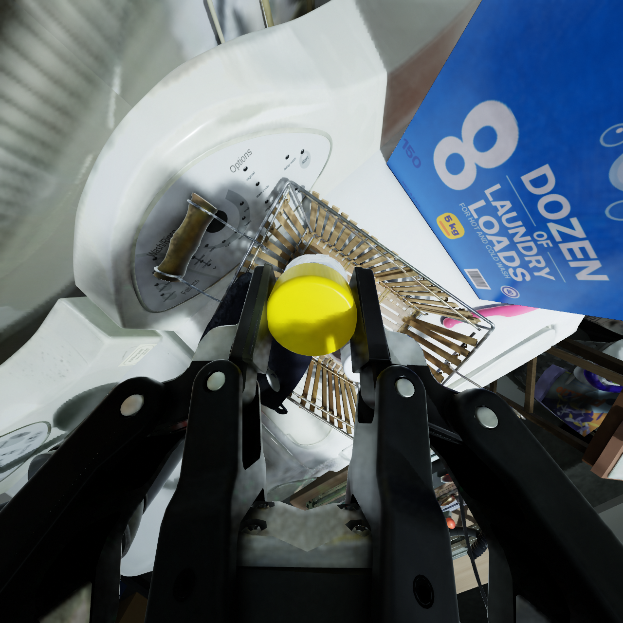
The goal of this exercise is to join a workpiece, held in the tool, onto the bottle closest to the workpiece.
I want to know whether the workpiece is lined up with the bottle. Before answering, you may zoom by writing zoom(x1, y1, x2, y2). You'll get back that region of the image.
zoom(240, 250, 380, 390)
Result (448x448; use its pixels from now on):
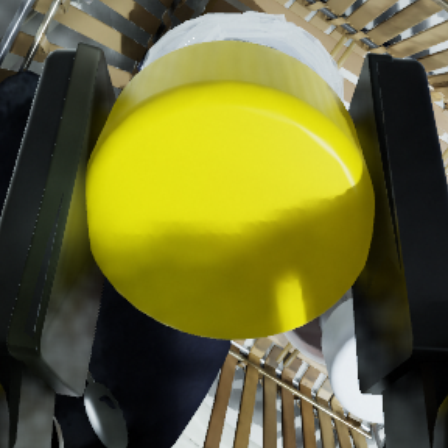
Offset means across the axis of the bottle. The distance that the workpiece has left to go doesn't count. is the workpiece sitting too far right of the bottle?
no
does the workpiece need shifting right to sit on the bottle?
yes
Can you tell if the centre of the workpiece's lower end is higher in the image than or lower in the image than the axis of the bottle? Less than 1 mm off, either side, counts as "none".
lower
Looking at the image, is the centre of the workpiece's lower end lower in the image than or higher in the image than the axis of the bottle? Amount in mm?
lower, 6 mm
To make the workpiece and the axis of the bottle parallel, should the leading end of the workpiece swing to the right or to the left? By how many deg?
0°
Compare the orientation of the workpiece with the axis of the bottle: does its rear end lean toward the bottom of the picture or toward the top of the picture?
down
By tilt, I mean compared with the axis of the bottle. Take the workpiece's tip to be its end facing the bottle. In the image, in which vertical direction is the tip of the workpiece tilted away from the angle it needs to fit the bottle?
Up
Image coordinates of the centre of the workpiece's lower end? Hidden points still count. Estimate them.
(231, 168)
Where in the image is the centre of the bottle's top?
(256, 114)
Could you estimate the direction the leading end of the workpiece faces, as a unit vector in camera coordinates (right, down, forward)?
[0.03, -0.51, 0.86]
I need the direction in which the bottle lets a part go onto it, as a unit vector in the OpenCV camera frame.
[0.03, -0.21, 0.98]
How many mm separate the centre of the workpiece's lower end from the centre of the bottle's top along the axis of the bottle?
Hard to tell when looking along the axis: roughly 11 to 22 mm. A side view would settle it.
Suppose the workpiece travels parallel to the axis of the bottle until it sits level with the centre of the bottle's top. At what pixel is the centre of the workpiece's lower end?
(234, 152)
